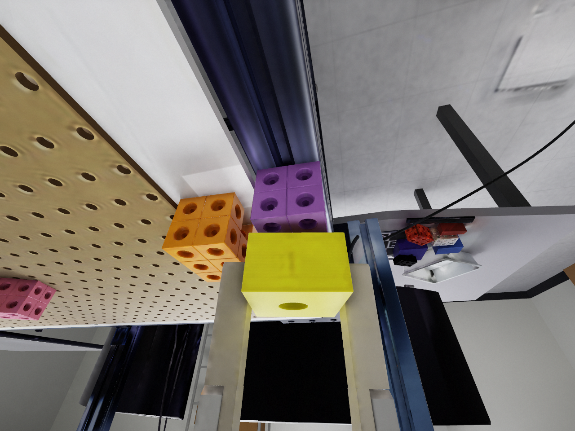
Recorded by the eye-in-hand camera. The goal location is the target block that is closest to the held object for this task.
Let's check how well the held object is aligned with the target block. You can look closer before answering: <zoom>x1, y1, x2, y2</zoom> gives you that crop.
<zoom>220, 180, 400, 360</zoom>
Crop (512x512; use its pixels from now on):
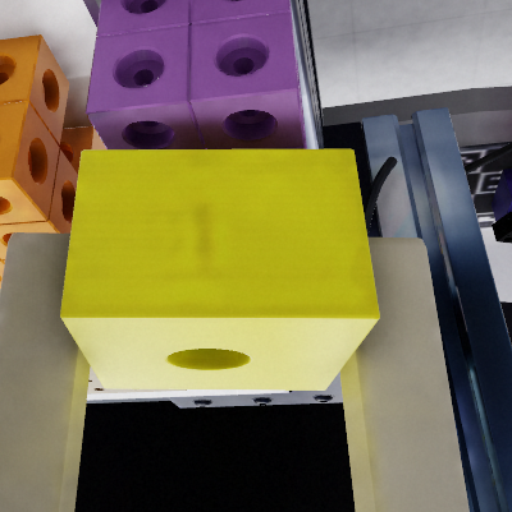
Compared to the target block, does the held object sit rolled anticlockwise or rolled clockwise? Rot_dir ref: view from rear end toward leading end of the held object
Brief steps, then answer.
Across its leading end, its midline runs from (100, 211) to (331, 212)
Matched to the target block, that would run from (104, 220) to (333, 202)
So it's rolled about 11° clockwise
So: Clockwise
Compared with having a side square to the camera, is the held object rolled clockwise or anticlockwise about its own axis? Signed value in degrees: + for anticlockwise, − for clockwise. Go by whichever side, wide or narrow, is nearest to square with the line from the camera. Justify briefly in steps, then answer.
Across its leading end, its midline runs from (100, 211) to (331, 212)
Square to the camera, that would run from (100, 212) to (332, 211)
So it's rolled about 1° clockwise
So: -1
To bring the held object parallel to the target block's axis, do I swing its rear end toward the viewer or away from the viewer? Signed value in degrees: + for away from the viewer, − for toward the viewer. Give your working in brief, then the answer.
Leading end at (215, 211)
30 mm back along its center line: (217, 360)
If it were straight, that would be at (216, 359)
The difference has a component of 0.7 px away from the viewer
At about 1.45 px/mm, that's 0.7 / 1.45 = 0.5 mm
Its rear end leans asin(0.5 / 30) = 1° that way, so its leading end points toward the viewer
So: -1
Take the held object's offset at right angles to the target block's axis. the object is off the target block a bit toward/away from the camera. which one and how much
toward, 2.3 mm
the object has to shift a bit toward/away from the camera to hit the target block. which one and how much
away, 2.3 mm
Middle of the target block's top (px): (215, 178)
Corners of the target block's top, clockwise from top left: (82, 113), (299, 88), (316, 228), (158, 240)
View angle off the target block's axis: 61 degrees
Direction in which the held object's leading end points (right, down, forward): [0.01, -0.82, 0.58]
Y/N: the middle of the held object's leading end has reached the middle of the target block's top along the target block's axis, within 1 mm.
No
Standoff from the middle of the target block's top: 9.3 mm
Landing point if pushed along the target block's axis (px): (215, 173)
